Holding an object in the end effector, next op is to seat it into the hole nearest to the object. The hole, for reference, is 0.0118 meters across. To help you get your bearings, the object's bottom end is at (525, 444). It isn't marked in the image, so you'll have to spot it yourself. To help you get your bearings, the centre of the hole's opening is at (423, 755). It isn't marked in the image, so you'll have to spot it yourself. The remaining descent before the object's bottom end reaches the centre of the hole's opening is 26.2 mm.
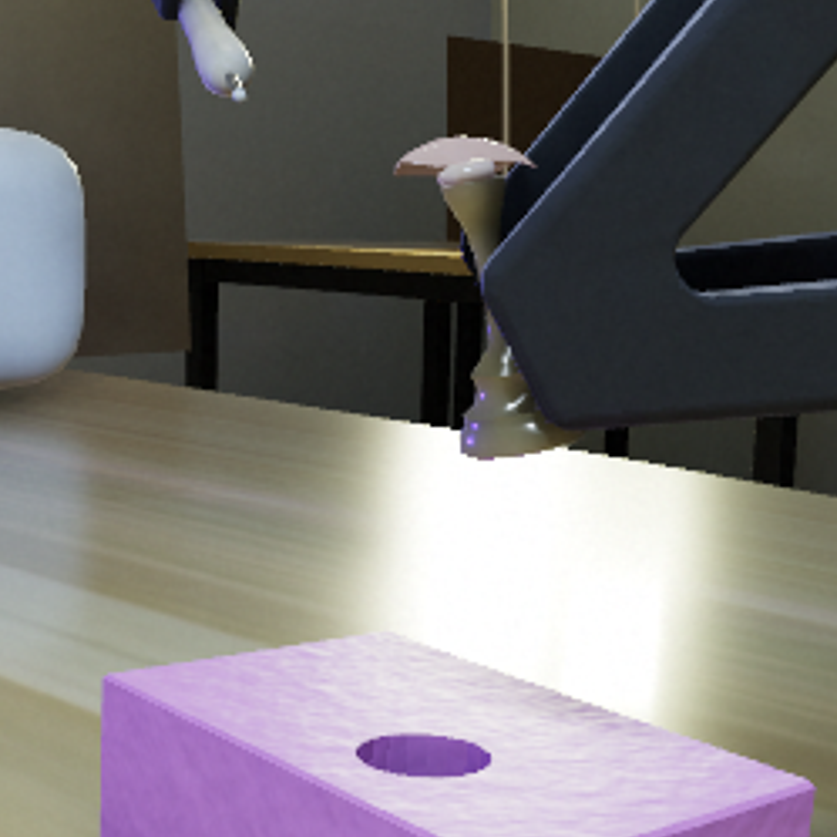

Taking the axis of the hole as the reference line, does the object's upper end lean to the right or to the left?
left

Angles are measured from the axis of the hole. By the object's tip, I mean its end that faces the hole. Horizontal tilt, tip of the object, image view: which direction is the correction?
Left

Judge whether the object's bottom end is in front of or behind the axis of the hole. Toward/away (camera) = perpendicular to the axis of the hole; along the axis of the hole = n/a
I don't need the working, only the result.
behind

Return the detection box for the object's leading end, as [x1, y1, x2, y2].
[461, 428, 588, 461]

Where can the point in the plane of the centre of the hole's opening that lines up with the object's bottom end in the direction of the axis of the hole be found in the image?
(506, 740)
